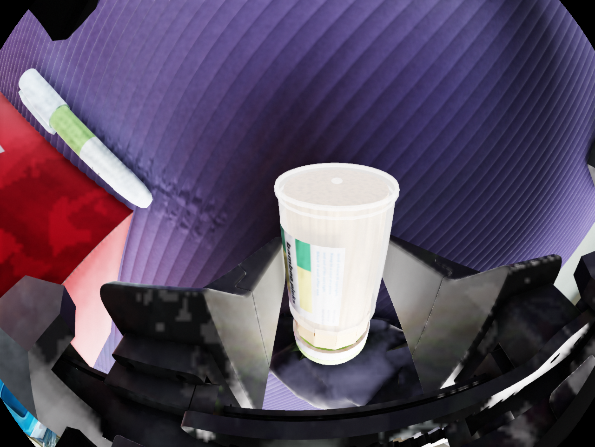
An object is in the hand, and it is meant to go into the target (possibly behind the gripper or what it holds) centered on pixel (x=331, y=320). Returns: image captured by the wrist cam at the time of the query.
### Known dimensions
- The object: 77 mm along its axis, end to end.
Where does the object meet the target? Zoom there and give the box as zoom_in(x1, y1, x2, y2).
zoom_in(130, 107, 470, 447)
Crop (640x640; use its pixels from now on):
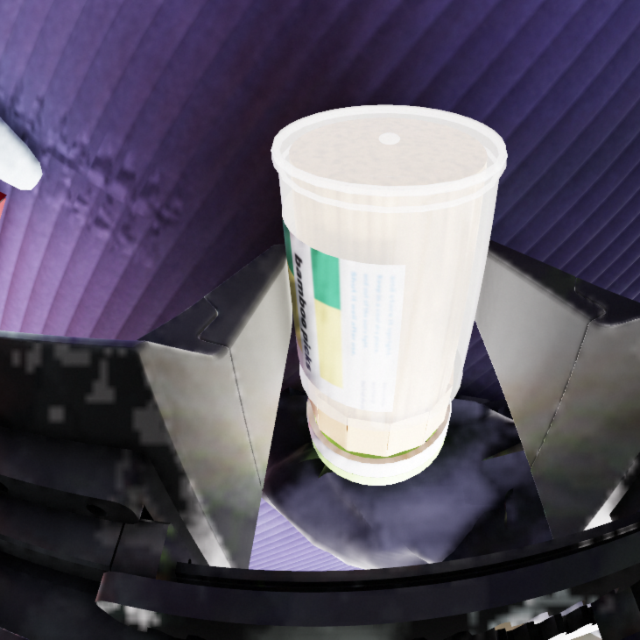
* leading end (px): x=379, y=398
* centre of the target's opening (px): x=378, y=402
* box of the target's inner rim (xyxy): [314, 356, 443, 457]
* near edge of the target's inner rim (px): x=377, y=459
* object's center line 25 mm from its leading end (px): x=383, y=337
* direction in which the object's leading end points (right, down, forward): [0.06, 0.87, 0.50]
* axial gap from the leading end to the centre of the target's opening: 9.4 mm
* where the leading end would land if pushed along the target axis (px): x=378, y=416
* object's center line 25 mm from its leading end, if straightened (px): x=379, y=338

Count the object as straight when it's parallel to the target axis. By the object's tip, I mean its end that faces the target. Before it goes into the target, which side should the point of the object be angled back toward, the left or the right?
It should be angled back toward the right.

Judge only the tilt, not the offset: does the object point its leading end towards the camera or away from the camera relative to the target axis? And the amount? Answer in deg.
0 deg

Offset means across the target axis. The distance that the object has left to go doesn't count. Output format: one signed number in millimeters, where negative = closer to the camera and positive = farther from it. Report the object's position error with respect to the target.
-5.3

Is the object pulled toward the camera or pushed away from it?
pulled
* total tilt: 2 deg
